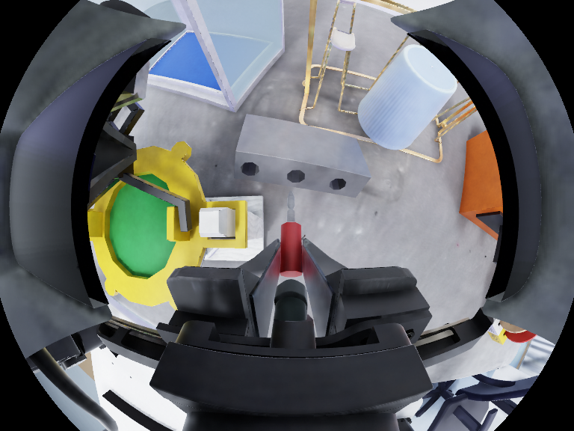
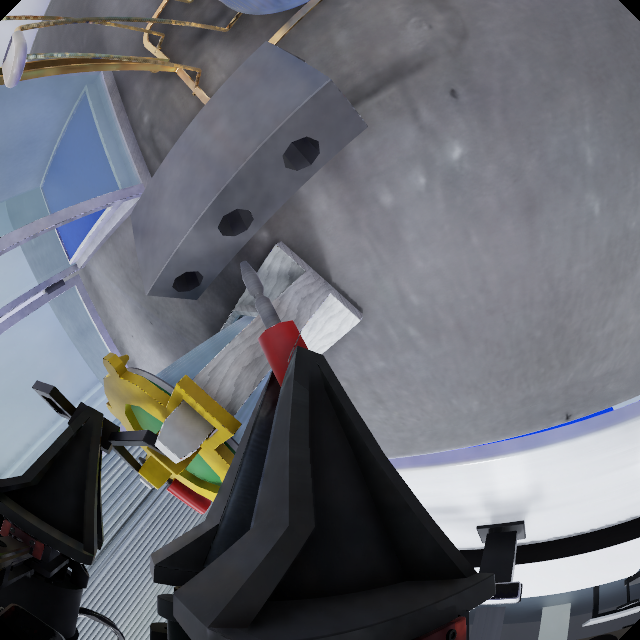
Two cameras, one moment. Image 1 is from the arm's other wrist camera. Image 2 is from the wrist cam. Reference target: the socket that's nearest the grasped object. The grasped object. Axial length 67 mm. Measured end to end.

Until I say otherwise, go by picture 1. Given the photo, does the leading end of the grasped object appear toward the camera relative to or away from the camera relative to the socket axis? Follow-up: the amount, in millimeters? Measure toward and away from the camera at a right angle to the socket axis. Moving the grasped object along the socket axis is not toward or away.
Toward, 2 mm
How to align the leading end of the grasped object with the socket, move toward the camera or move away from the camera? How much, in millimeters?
Away, 2 mm
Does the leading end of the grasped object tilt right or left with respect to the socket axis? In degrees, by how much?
Right, 1 degree
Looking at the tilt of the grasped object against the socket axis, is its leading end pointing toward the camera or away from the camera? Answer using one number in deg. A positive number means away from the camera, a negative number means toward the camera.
-1
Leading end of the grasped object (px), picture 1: (290, 191)
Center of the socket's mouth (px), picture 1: (296, 176)
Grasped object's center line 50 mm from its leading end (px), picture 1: (291, 249)
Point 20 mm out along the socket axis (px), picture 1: (296, 194)
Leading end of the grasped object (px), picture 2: (243, 262)
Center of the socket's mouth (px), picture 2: (235, 223)
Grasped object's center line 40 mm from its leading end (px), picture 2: (286, 350)
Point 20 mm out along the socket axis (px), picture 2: (252, 257)
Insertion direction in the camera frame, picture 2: [-0.47, -0.83, 0.31]
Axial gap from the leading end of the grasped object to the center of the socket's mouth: 18 mm
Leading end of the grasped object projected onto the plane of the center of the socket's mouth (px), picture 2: (228, 231)
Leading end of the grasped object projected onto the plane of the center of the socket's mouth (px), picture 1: (290, 175)
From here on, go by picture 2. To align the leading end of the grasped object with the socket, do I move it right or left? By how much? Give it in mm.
Right, 4 mm
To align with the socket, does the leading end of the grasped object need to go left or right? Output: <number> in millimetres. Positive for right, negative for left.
4
